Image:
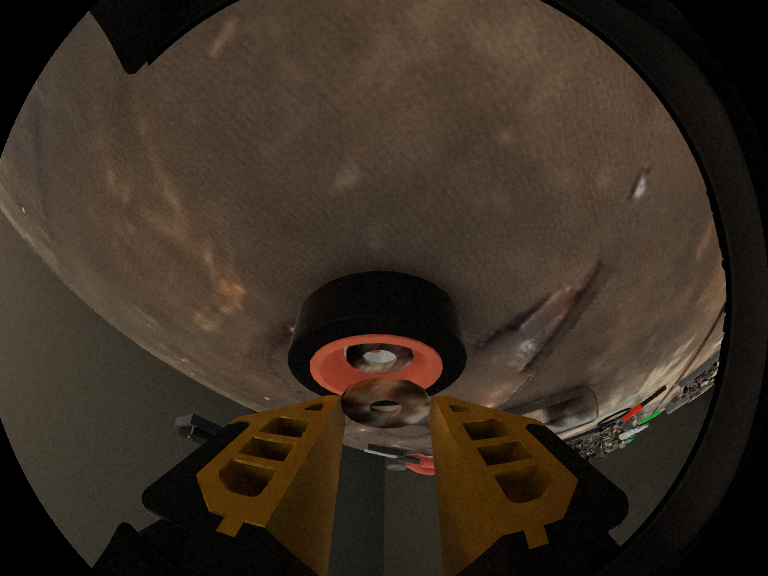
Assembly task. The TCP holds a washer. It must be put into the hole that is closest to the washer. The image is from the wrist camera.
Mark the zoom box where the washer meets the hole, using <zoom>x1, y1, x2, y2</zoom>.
<zoom>260, 270, 510, 520</zoom>
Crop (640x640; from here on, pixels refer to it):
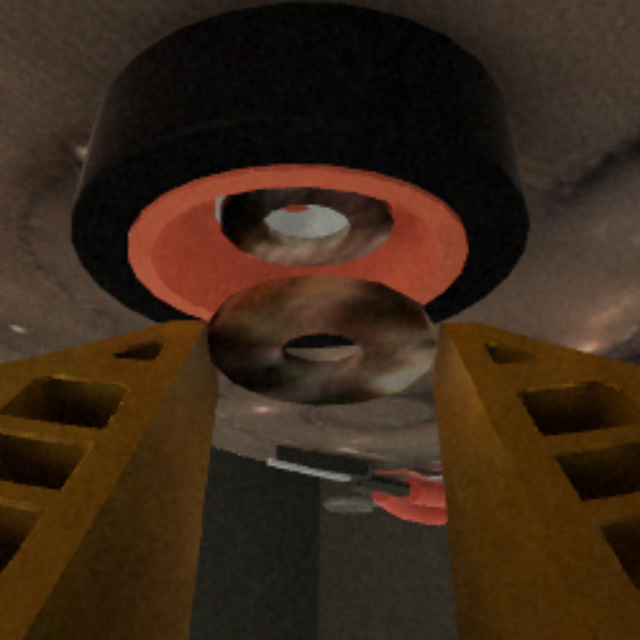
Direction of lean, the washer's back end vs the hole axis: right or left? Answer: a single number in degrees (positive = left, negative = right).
0
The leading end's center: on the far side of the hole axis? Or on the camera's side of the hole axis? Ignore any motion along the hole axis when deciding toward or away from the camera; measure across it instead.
camera's side
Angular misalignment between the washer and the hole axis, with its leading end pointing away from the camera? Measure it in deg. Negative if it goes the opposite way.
11
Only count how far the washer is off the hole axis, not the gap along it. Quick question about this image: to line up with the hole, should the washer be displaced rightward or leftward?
It should be displaced leftward.
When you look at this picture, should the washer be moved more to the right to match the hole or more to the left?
left
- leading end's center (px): (321, 340)
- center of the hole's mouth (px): (295, 269)
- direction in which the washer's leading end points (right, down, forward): [0.01, -0.56, 0.83]
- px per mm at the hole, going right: 6.7
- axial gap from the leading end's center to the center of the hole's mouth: 14.1 mm
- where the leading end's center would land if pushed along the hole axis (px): (322, 250)
